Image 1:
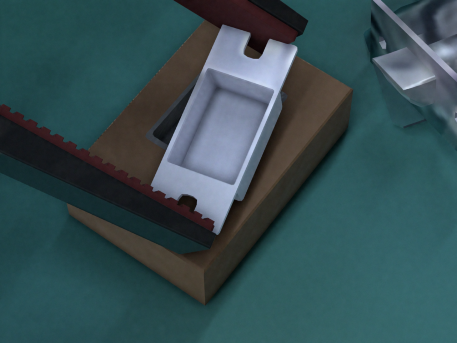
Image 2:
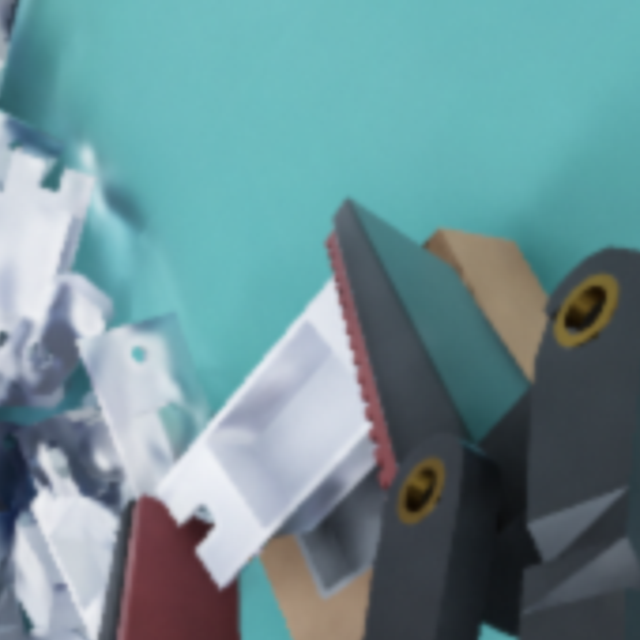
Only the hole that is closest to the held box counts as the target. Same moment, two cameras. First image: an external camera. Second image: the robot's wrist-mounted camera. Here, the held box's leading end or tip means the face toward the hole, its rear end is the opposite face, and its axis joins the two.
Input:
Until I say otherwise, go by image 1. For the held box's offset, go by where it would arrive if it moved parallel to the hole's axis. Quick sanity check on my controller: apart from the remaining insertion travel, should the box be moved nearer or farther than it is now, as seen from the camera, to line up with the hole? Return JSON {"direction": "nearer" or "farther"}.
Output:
{"direction": "farther"}

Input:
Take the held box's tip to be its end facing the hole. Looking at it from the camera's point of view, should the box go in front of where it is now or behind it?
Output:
behind

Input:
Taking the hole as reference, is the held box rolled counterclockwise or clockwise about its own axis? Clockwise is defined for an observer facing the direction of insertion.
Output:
Counterclockwise

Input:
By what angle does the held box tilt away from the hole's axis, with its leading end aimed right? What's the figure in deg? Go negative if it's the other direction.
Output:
10

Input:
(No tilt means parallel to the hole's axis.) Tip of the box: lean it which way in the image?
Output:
Left

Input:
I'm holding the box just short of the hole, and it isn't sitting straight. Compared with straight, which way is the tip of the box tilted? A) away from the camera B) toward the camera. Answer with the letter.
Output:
A

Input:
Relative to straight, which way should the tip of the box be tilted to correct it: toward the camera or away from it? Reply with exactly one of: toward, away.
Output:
toward
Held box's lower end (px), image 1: [228, 142]
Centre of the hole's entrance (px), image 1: [217, 115]
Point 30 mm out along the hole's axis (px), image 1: [215, 61]
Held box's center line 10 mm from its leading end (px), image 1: [223, 130]
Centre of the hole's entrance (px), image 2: [350, 497]
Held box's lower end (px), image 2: [331, 431]
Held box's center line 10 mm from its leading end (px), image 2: [300, 427]
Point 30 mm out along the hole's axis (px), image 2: [226, 516]
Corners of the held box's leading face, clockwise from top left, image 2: [352, 326], [425, 414], [311, 533], [249, 445]
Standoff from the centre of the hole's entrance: 5.8 mm
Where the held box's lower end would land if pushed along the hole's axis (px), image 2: [353, 429]
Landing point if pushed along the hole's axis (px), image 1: [228, 151]

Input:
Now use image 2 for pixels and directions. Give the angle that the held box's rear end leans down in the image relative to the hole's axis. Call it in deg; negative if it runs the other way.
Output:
-5

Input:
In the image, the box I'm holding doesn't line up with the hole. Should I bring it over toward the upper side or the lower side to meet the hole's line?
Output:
lower

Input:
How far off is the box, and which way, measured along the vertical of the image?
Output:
13.1 mm toward the top
